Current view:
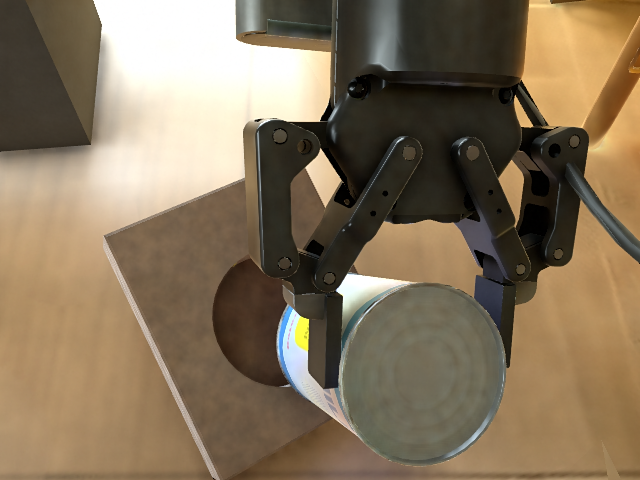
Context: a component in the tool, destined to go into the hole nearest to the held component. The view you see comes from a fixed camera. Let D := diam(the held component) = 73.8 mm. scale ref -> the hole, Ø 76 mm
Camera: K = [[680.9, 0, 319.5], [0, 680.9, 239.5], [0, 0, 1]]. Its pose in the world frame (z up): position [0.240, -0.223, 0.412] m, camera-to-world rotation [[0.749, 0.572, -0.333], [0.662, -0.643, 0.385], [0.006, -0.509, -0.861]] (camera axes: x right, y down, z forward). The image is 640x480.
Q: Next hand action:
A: Tilt the component's back end 12° toward the top of the picture and 3° to the far side, pivoting on its leading end. Shift the component 22.4 mm toward the top of the picture and 25.9 mm to the near side. Then guide it straight in.
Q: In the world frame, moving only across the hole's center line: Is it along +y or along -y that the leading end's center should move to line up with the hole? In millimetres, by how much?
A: -y, 12.8 mm
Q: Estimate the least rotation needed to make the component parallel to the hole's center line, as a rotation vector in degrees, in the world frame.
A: [-7, -9, 3]
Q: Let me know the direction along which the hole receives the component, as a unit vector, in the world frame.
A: [-0.42, 0.02, -0.91]
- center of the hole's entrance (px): x=282, y=315
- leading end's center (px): x=342, y=340
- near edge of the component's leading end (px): x=277, y=360
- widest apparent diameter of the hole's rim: 140 px
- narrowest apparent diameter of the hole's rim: 134 px
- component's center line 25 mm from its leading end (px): x=358, y=346
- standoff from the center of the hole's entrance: 7.9 mm
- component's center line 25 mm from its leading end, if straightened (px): x=358, y=336
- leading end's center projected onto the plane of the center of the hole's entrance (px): x=337, y=341
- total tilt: 12°
